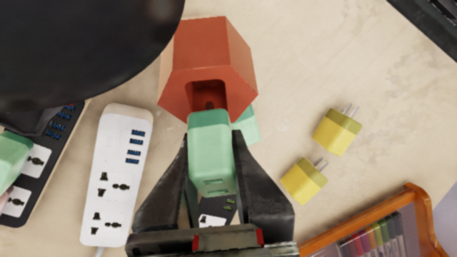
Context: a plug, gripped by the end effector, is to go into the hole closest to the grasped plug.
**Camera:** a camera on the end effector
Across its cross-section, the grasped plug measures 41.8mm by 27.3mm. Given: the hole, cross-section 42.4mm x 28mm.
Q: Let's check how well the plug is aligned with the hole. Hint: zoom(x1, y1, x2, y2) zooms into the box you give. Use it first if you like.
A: zoom(100, 20, 270, 190)
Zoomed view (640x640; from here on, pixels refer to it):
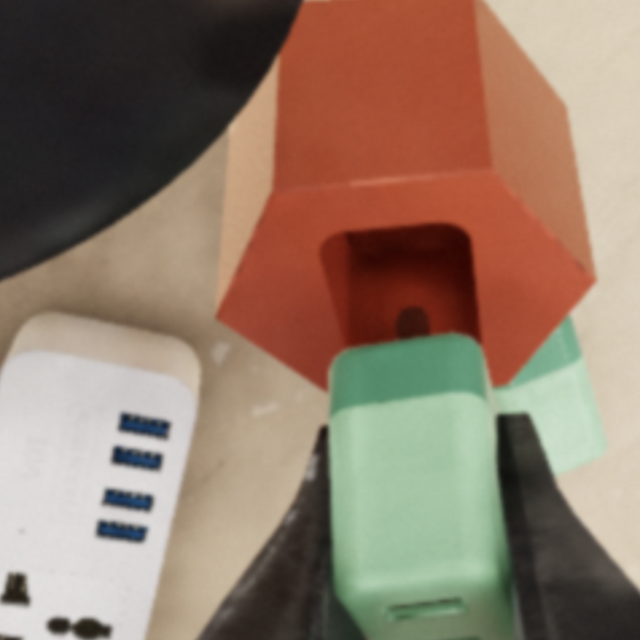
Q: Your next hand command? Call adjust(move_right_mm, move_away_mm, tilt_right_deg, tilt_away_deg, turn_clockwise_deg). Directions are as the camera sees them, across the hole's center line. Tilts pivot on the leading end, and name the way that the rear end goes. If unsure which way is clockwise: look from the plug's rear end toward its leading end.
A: adjust(-2.3, -3.4, 0, -1, 5)
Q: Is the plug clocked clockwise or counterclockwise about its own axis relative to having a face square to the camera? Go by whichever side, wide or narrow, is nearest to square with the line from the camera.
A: counterclockwise
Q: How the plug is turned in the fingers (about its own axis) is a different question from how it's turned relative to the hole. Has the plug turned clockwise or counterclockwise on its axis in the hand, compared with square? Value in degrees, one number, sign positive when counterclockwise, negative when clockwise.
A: 5
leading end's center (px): x=418, y=328
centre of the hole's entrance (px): x=405, y=302
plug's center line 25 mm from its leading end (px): x=424, y=437
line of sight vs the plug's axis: 53°
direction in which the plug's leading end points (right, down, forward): [-0.08, -0.84, 0.53]
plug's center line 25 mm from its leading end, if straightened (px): x=424, y=436
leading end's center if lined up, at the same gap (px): x=406, y=317
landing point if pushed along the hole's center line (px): x=417, y=312
